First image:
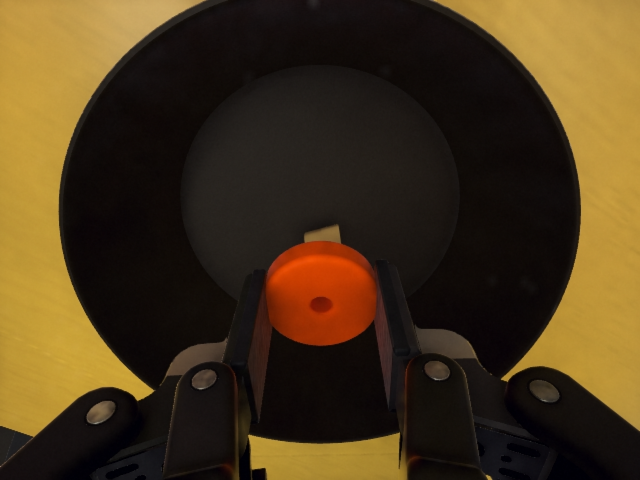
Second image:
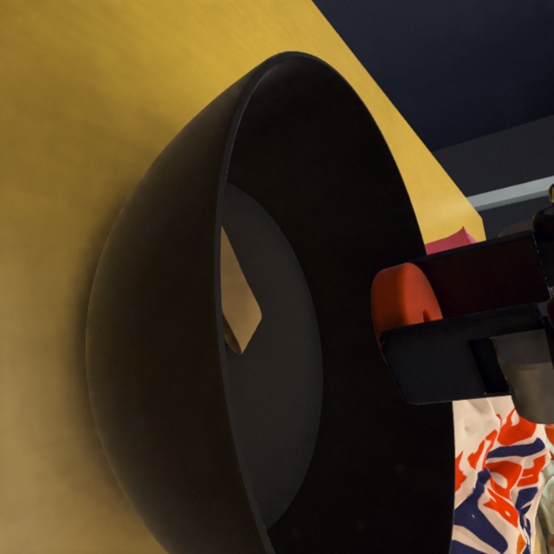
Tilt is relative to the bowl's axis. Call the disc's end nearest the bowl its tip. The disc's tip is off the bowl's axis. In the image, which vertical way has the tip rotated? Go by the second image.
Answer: Down

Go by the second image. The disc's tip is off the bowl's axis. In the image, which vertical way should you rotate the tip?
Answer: Up

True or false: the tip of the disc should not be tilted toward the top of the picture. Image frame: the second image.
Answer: False

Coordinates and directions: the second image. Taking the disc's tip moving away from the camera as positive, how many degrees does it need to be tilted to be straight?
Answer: -3.3°

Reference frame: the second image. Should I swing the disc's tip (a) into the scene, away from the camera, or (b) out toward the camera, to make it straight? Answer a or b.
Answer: b

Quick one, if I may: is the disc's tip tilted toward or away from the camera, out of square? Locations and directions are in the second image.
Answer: Away

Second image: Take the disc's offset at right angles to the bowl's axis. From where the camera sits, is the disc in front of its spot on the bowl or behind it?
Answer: in front

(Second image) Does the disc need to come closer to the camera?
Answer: No.

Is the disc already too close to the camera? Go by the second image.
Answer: Yes
